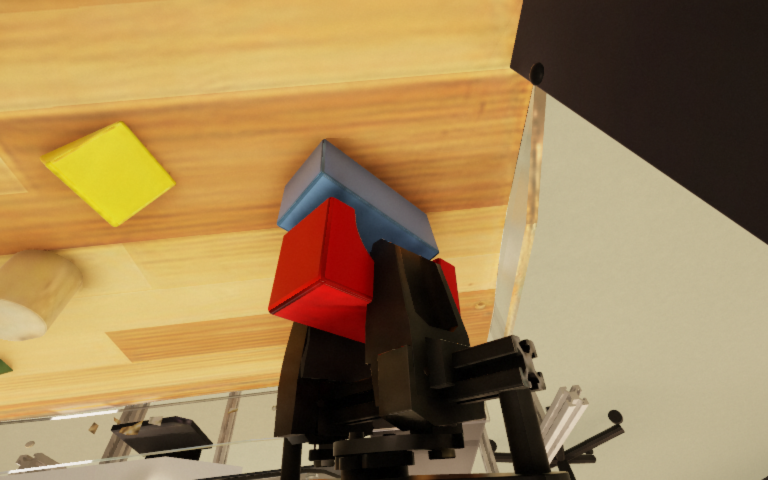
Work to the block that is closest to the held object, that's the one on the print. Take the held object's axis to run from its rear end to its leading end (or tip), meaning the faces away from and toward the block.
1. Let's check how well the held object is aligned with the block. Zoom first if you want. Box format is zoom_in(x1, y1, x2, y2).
zoom_in(180, 110, 460, 390)
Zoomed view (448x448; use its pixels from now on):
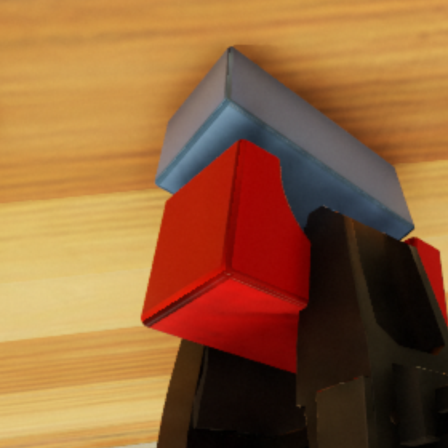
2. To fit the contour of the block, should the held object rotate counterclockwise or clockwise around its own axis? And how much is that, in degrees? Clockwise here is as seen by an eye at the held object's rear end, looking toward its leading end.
0°
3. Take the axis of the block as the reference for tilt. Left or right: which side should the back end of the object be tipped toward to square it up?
Right
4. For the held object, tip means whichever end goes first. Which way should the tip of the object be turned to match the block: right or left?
Left
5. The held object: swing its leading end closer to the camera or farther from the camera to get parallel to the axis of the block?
Farther
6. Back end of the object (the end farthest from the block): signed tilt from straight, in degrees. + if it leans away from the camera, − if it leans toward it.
15°
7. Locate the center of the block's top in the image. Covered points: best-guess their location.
(293, 208)
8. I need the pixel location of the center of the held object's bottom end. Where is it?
(310, 227)
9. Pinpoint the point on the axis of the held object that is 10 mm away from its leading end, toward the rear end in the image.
(309, 265)
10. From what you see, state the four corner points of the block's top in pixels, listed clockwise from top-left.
(226, 96), (418, 229), (342, 291), (150, 185)
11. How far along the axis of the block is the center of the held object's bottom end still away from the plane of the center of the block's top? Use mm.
8 mm
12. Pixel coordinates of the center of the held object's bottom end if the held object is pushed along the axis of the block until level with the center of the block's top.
(308, 205)
